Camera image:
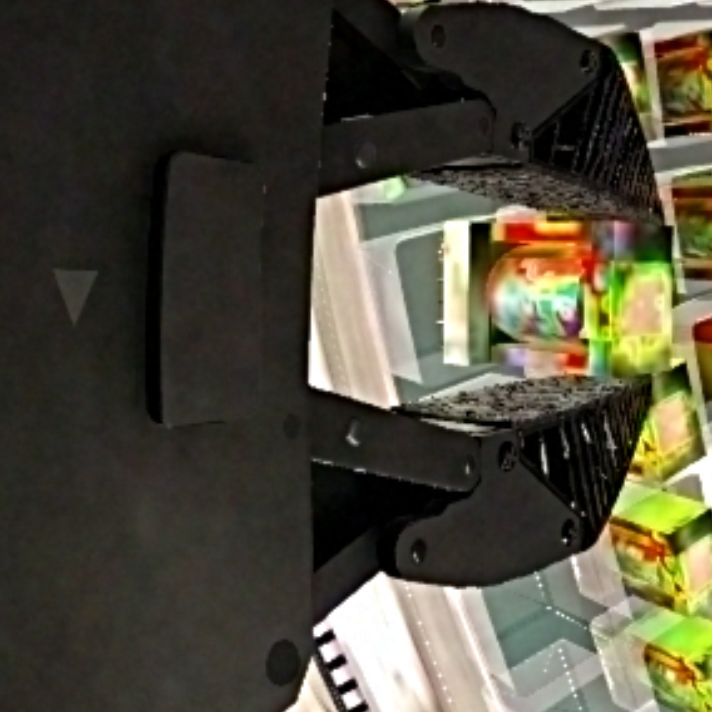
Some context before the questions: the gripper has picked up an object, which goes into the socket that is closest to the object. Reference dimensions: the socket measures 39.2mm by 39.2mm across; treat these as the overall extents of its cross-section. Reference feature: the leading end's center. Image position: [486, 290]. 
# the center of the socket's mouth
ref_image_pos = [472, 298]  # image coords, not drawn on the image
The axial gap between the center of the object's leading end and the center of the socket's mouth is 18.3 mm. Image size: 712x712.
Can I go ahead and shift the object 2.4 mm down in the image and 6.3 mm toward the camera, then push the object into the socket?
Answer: Not yet. That move goes the wrong way. Swing the object's back end 10.4 degrees toward the camera, pivoting on its leading end. Turn it 13.8 degrees counterclockwise, as seen from its back end. Shift the object 2.4 mm down in the image and 6.3 mm away from the camera. Then slide it straight in.
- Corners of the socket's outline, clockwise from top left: [392, 240], [520, 208], [545, 349], [424, 394]
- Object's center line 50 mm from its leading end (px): [636, 298]
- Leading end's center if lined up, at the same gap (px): [506, 302]
